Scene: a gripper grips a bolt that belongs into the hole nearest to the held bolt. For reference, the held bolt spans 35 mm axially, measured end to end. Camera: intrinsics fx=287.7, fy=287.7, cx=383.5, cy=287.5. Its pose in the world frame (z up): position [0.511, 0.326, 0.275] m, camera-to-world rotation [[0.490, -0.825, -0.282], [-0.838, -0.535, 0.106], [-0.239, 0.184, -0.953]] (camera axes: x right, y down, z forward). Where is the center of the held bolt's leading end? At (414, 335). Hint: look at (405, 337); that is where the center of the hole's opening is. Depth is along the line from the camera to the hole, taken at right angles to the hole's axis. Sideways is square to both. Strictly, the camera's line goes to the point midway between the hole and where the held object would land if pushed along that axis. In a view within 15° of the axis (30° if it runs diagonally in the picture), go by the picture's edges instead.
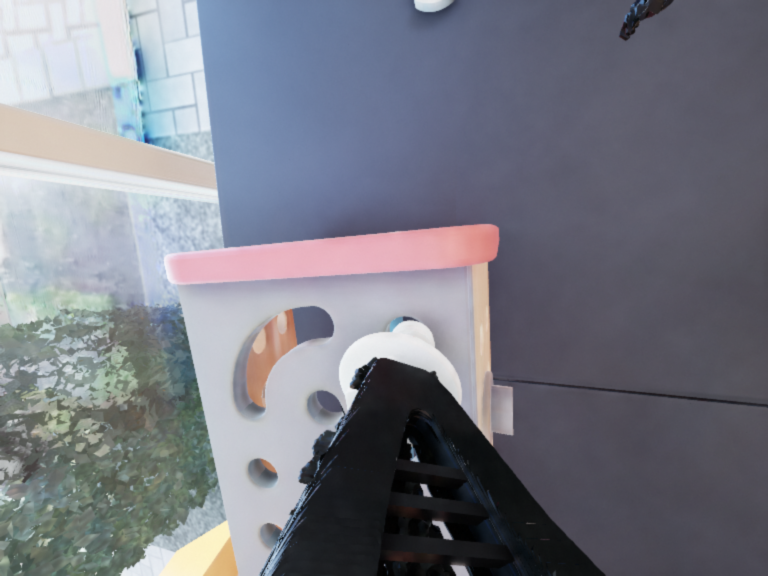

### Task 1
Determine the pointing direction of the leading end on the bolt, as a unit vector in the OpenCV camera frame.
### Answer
[0.28, -0.41, 0.87]
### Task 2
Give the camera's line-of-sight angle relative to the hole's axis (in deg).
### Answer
23°
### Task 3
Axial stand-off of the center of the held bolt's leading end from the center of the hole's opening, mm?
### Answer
3.0 mm
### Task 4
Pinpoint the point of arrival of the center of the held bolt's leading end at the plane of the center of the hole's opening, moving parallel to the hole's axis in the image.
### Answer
(415, 332)
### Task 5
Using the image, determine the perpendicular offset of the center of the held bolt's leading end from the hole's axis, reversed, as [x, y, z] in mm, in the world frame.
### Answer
[-3.5, 1.9, 0.0]
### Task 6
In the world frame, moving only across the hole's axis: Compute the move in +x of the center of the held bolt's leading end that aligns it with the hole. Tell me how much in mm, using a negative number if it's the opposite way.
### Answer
-3.5
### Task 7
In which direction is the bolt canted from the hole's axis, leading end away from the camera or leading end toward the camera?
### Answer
toward
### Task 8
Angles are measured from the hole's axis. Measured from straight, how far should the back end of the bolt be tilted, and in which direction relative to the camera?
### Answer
14°, toward the camera
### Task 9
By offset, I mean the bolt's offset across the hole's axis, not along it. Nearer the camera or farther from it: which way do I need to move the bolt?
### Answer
Farther from it.
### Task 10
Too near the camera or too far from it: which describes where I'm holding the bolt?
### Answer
Too near the camera.
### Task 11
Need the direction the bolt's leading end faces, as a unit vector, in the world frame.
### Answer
[0.23, 0.07, -0.97]
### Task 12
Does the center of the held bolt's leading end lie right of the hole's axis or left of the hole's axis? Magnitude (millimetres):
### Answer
right, 2.4 mm
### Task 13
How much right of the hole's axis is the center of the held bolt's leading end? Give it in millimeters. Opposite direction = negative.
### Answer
+2.4
